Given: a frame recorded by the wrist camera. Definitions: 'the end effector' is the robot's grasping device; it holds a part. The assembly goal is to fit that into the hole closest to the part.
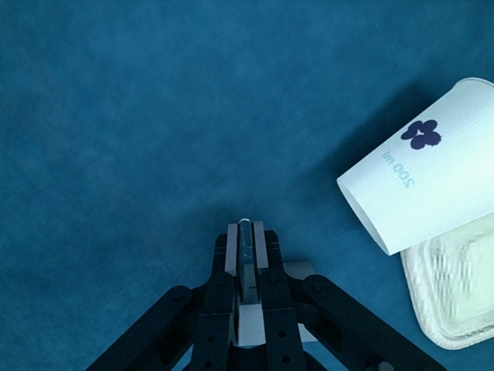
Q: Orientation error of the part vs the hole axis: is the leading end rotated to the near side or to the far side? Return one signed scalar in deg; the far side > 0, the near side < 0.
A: 13
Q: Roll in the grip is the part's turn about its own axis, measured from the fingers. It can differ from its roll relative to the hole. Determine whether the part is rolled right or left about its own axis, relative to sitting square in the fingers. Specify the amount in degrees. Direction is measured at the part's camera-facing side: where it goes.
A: Unclear from this view: probably between 9° left and 22° right. I'd look again from closer, or from another side.
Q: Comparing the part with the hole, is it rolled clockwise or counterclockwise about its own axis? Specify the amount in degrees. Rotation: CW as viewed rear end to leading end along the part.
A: Can't tell exactly from this view: probably between 26° clockwise and 4° counterclockwise. A closer look or another angle would help.
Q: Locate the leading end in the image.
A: (249, 256)
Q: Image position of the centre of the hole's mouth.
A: (255, 287)
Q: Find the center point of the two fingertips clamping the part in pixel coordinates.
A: (247, 243)
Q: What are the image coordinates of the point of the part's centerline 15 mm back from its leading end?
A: (247, 237)
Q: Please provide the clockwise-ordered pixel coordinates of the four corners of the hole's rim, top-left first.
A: (248, 286), (262, 285), (263, 287), (248, 288)
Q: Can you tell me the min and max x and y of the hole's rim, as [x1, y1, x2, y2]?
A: [248, 285, 263, 288]
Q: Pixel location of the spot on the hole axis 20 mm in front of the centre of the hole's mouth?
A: (255, 258)
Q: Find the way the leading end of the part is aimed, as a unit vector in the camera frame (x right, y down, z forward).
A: [0.10, 0.85, 0.51]
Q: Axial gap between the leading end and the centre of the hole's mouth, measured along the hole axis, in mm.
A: 21.2 mm
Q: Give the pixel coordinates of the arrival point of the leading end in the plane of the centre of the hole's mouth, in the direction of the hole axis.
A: (250, 287)
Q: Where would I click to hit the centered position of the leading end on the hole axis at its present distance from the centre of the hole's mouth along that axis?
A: (255, 256)
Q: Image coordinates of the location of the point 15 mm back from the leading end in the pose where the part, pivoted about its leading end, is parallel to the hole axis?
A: (249, 234)
